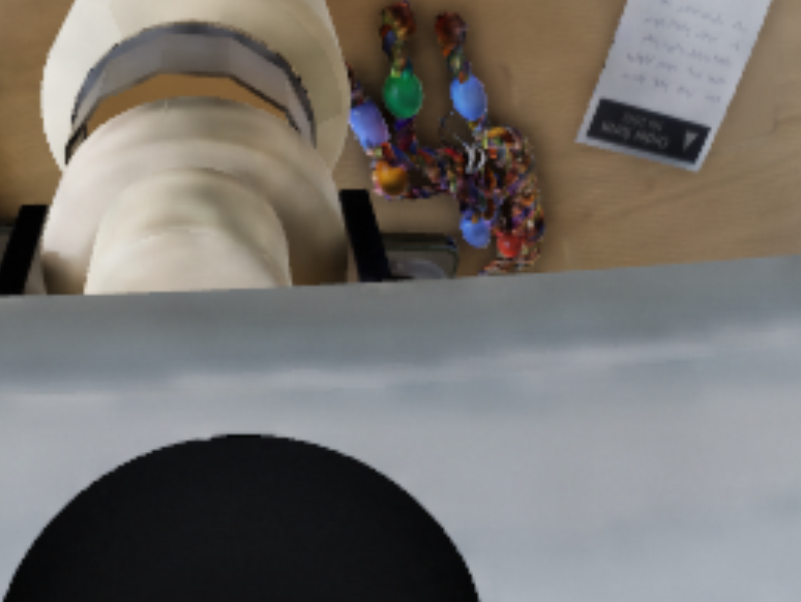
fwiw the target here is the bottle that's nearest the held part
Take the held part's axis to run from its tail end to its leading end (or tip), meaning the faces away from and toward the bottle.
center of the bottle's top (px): (188, 185)
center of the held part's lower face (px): (197, 224)
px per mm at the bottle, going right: 4.0
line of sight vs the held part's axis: 33°
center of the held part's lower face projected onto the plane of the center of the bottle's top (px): (198, 210)
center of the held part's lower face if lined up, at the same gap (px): (187, 199)
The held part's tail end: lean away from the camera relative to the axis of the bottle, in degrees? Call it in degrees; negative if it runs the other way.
-1
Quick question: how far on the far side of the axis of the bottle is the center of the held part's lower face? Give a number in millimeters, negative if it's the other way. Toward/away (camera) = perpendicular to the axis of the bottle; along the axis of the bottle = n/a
+7.0
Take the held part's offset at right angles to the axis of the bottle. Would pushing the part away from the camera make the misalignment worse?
Yes
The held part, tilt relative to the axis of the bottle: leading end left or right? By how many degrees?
left, 1°
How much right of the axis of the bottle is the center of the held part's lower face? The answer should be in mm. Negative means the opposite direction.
+2.9
